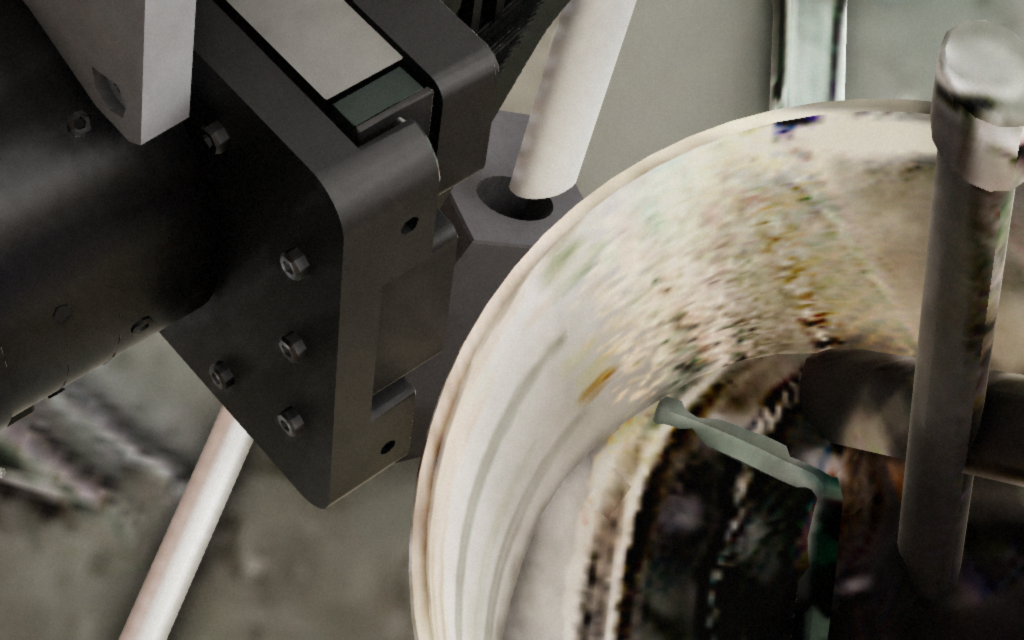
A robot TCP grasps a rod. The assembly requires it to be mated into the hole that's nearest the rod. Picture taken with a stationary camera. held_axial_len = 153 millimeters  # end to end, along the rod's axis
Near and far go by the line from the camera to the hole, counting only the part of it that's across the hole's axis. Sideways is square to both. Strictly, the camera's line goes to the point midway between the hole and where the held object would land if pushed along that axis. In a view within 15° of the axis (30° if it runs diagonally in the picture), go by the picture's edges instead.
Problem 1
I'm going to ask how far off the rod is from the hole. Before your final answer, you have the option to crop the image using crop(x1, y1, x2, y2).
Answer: crop(340, 0, 730, 390)
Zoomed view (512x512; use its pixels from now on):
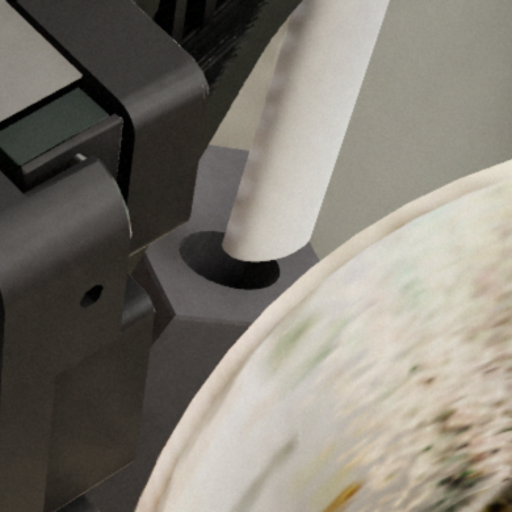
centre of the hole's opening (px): (230, 260)
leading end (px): (265, 244)
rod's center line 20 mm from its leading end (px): (299, 136)
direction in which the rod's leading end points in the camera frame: [-0.21, 0.64, 0.74]
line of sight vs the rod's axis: 46 deg
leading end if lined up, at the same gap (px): (255, 226)
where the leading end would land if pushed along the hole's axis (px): (239, 277)
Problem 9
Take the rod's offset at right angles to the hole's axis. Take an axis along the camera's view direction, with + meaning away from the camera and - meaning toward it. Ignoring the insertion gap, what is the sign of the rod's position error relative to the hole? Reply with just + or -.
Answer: -
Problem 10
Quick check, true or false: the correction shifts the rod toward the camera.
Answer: False
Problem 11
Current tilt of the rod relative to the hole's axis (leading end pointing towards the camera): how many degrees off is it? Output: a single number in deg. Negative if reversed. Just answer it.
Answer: -14
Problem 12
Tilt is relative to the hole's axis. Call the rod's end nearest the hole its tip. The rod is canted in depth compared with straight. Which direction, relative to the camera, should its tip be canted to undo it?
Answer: Toward the camera
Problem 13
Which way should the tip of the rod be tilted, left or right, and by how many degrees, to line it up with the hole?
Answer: Left, 14 degrees
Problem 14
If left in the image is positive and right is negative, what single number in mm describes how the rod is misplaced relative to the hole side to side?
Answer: -2 mm
